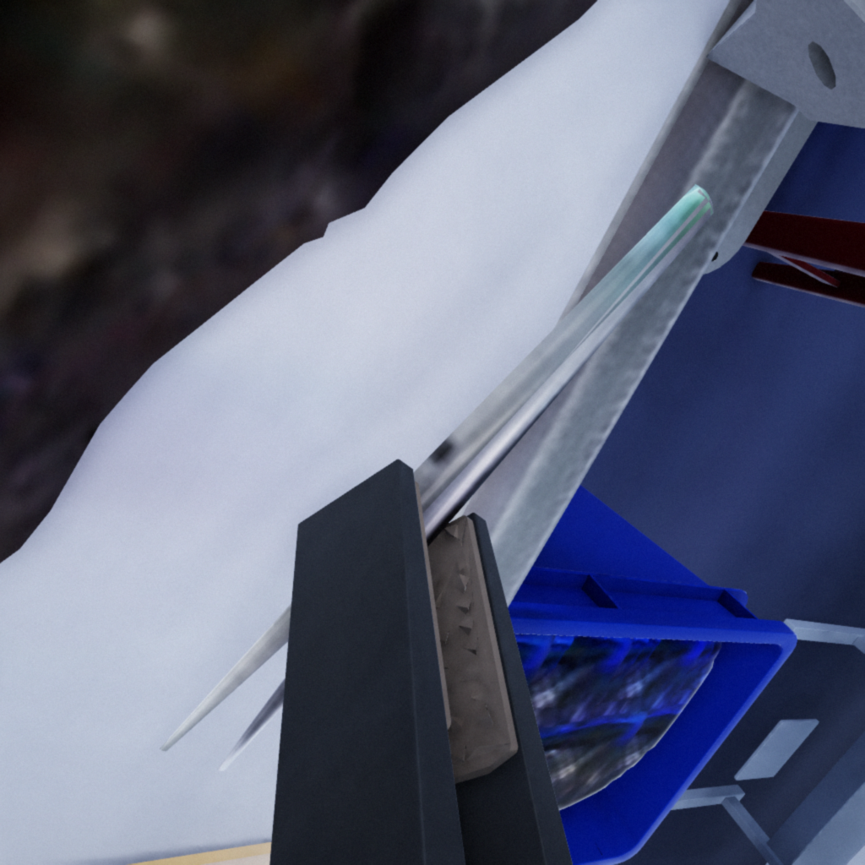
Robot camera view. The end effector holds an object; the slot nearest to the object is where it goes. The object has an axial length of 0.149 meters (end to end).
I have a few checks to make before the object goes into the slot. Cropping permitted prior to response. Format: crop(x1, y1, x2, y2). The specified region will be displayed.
crop(395, 0, 865, 470)
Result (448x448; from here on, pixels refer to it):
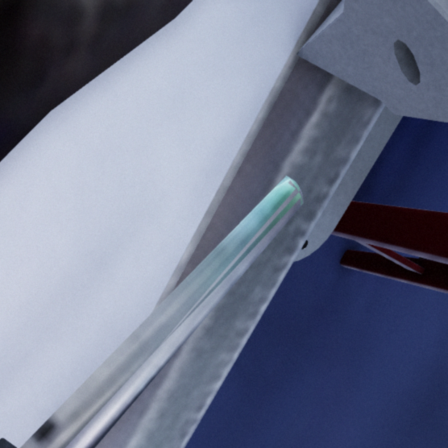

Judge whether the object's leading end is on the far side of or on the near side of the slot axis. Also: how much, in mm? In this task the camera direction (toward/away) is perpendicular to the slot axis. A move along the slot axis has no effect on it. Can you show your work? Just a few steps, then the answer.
Leading end at (297, 187), slot at (407, 63)
Gap along the axis ≈ 31.0 mm
Pushed straight in, it lands at (418, 50)
Its miss has a component of 17.0 px to the near side
Scale that way ≈ 3.53 px/mm
Offset = 17.0 / 3.53 = 4.8 mm
Final answer: Near side, 4.8 mm

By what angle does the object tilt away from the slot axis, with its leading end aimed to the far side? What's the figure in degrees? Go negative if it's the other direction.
2

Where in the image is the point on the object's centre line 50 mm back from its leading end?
(117, 384)

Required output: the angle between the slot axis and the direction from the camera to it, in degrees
60 degrees

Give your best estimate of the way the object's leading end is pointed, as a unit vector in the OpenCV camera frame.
[0.66, -0.74, -0.11]
